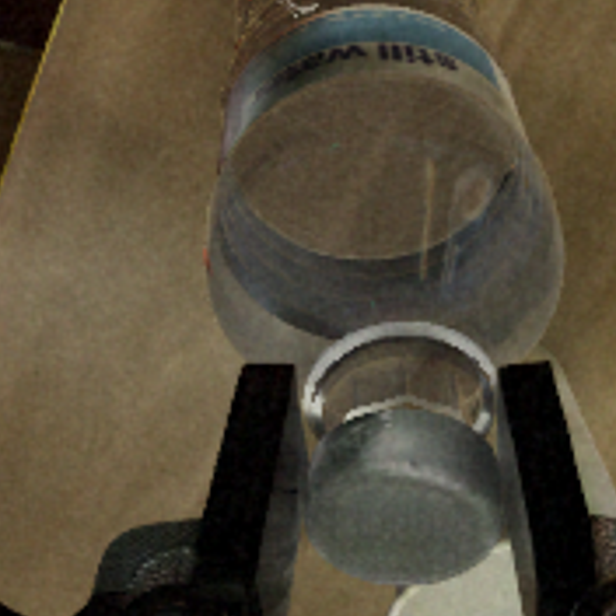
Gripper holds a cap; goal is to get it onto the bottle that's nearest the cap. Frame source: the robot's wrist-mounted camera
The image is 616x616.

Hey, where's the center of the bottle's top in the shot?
(402, 448)
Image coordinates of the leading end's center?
(404, 473)
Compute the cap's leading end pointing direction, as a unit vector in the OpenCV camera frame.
[-0.03, -0.49, 0.87]
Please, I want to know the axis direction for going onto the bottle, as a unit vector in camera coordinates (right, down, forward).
[-0.09, -0.44, 0.89]
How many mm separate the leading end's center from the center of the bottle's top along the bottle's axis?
8 mm
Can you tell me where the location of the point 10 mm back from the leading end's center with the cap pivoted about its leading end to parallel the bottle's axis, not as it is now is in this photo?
(409, 528)
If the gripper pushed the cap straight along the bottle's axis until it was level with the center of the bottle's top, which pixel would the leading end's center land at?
(399, 432)
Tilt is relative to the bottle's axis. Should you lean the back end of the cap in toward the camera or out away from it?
toward
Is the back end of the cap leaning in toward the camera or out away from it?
away
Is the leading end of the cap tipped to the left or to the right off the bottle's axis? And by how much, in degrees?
right, 4°
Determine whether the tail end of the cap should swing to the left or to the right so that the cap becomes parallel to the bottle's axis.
right
